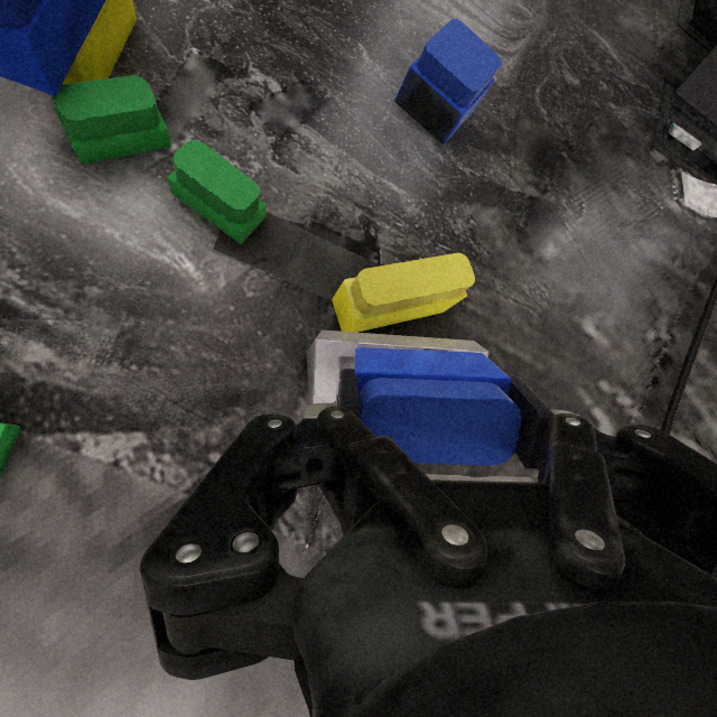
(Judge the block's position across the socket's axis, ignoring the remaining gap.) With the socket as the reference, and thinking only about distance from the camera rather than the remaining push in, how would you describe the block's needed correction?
Further from the camera

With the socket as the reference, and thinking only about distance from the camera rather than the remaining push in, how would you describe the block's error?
Closer to the camera than the target

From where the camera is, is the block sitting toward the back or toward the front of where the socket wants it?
front

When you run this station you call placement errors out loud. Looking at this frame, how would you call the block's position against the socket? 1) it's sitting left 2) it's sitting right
2

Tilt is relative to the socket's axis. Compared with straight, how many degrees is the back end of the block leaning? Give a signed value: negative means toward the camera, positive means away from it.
+4°
